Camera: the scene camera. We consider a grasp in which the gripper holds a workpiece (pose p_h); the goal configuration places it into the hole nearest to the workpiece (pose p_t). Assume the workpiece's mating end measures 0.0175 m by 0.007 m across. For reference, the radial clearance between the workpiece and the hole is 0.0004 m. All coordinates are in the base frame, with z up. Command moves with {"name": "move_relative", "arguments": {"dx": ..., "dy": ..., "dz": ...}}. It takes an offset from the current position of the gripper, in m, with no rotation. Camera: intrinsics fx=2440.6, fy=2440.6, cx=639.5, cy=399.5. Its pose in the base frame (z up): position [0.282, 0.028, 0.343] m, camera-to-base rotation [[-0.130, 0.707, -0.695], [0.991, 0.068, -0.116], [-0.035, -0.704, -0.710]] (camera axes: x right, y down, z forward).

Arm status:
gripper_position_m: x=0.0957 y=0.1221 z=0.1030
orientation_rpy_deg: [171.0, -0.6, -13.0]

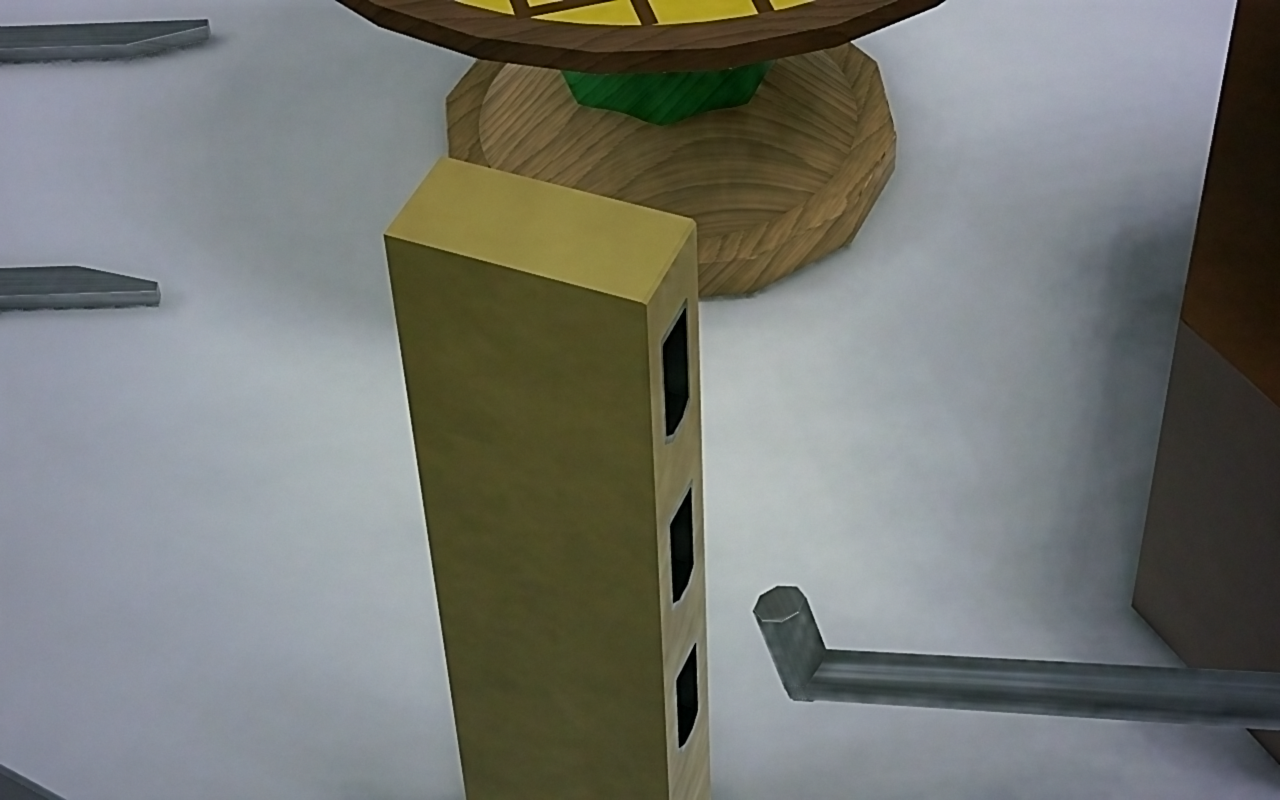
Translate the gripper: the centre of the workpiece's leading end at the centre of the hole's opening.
{"name": "move_relative", "arguments": {"dx": -0.0097, "dy": -0.0136, "dz": 0.0075}}

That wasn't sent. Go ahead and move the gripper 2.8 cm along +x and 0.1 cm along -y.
{"name": "move_relative", "arguments": {"dx": 0.0280, "dy": -0.0010, "dz": 0.0000}}
